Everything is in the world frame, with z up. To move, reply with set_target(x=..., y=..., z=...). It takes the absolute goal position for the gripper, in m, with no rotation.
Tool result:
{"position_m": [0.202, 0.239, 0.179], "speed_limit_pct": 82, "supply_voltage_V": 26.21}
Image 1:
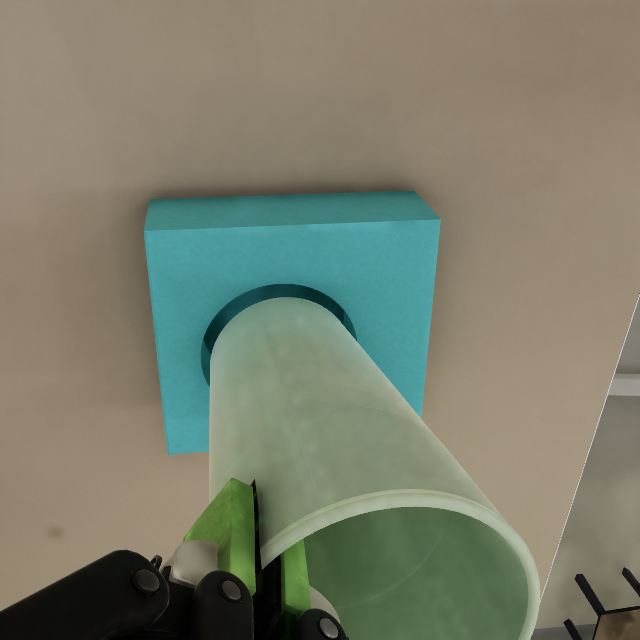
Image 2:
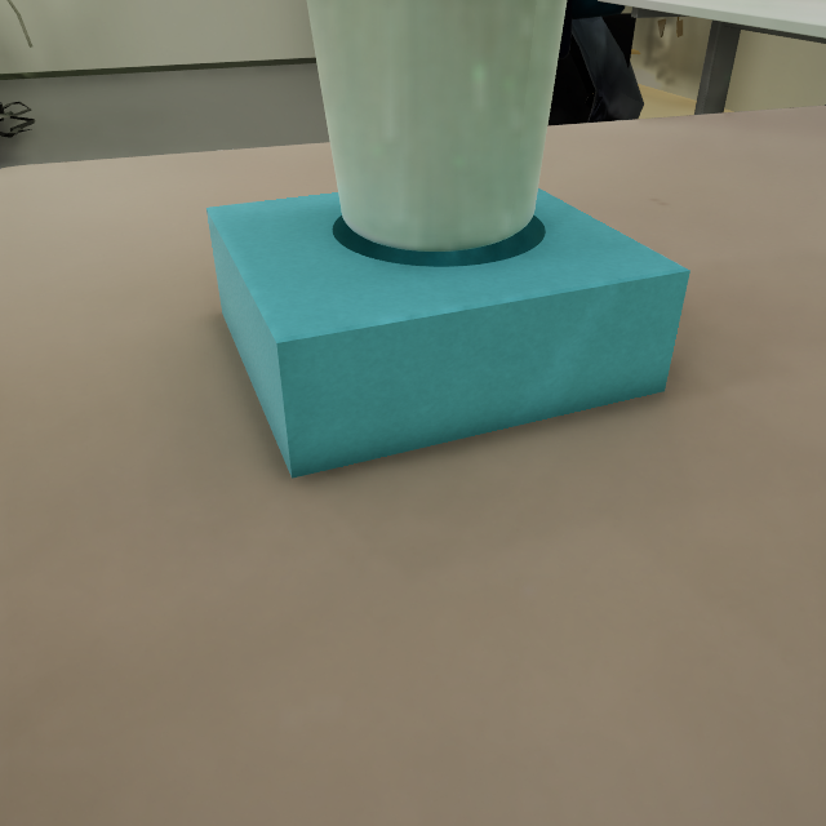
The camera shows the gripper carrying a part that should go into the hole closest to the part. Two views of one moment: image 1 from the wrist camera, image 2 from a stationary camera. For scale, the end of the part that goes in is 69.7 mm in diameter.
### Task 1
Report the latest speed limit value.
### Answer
82%
